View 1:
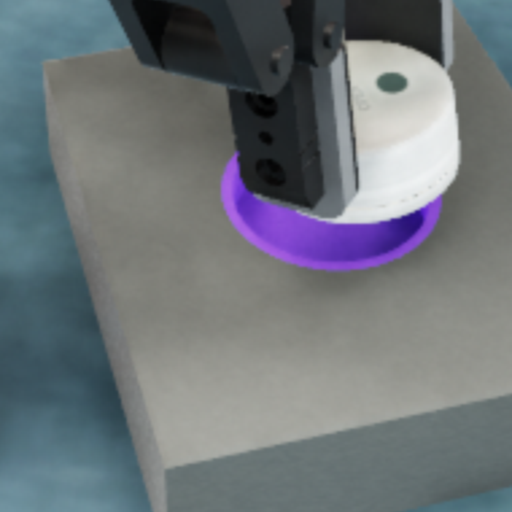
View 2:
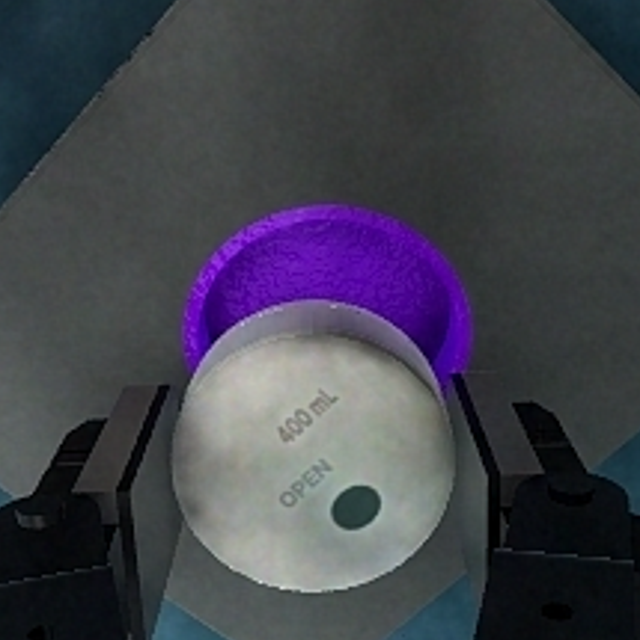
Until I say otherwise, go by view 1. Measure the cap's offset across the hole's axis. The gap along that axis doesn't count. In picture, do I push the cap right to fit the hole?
No
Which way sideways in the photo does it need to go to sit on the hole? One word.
left
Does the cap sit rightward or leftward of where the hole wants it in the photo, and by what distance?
Rightward, 6 mm
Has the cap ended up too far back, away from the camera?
No
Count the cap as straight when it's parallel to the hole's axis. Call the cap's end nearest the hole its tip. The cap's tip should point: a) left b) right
a
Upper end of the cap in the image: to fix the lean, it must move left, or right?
right
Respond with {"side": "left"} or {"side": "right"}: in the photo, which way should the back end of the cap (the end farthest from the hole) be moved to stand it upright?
{"side": "right"}
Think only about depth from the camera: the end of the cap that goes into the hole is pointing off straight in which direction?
Toward the camera
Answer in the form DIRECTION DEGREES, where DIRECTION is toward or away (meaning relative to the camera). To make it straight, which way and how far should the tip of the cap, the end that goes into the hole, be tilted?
away 4
